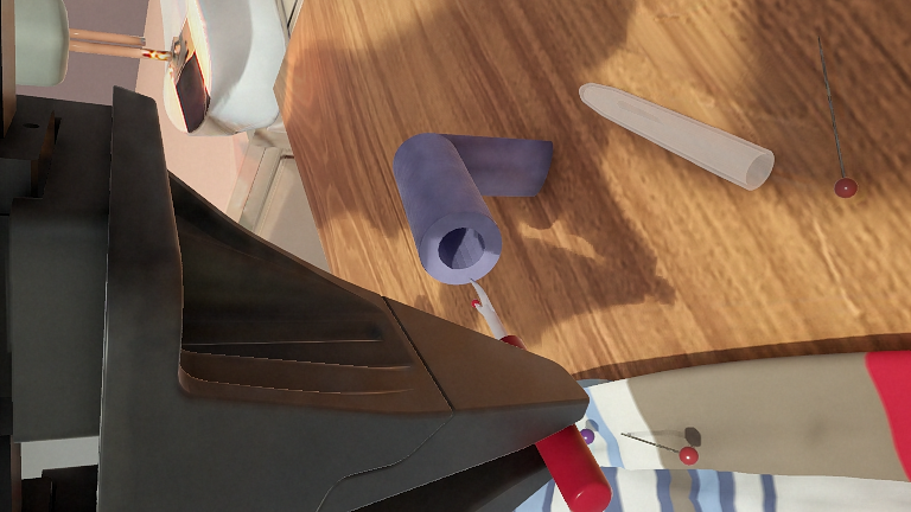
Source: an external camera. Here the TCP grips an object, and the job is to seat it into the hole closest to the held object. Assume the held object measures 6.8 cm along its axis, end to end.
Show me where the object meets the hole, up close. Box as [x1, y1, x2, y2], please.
[360, 190, 560, 390]
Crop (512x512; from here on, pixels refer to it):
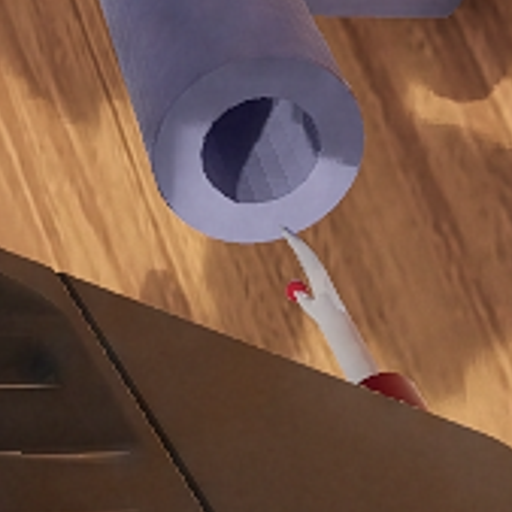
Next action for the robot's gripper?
Swing the object's rear end 3° left and 3° to the far side, pivoting on its leading end. Then slide it straight in.
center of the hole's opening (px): (260, 152)
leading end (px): (284, 226)
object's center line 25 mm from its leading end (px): (367, 377)
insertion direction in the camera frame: [-0.20, -0.50, 0.85]
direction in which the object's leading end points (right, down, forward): [-0.23, -0.44, 0.87]
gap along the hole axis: 14.4 mm
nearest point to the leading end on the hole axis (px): (293, 231)
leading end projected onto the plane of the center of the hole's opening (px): (252, 147)
